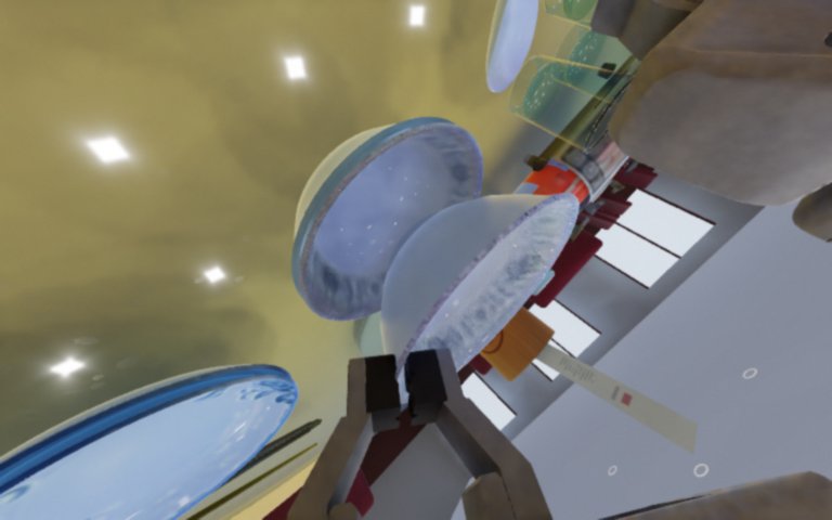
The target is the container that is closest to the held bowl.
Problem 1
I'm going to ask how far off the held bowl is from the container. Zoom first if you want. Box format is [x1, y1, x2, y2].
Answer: [180, 20, 540, 380]
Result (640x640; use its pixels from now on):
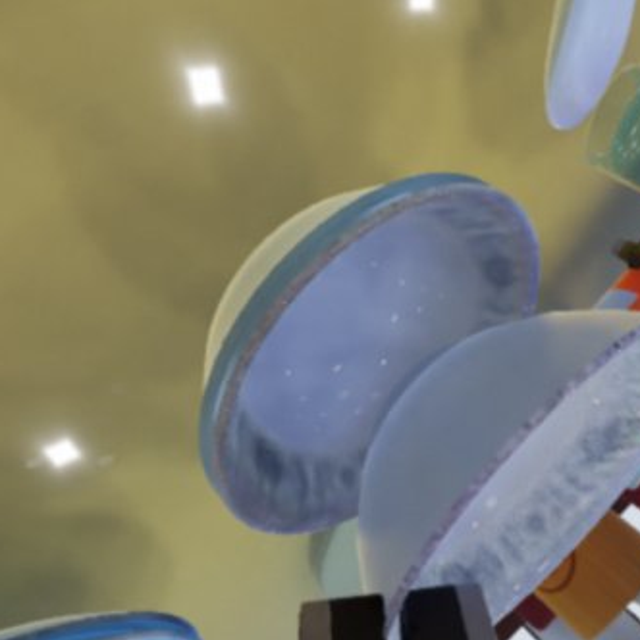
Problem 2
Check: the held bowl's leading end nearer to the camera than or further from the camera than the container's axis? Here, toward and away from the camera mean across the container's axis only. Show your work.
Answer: Leading end at [435, 412], container at [409, 391]
Gap along the axis ≈ 5.9 mm
Pushed straight in, it lands at [422, 401]
Its miss has a component of 17.2 px further from the camera
Scale that way ≈ 1.53 px/mm
Offset = 17.2 / 1.53 = 11.2 mm
So: Further
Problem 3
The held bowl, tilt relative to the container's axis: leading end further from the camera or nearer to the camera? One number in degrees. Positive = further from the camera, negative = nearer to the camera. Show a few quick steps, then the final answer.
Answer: If it were straight, the held bowl would be seen about 65° from end-on
It's seen about 59° from end-on
Its rear end leans 65 - 59 = 6° nearer to the camera, so its leading end points further from the camera
So: +6
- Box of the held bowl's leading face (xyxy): [370, 341, 492, 475]
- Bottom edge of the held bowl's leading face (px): [383, 473]
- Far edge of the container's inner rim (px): [459, 434]
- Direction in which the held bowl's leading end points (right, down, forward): [-0.63, -0.58, 0.51]
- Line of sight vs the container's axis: 61 deg
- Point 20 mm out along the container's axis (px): [457, 432]
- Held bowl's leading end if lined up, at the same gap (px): [422, 402]
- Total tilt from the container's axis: 6 deg
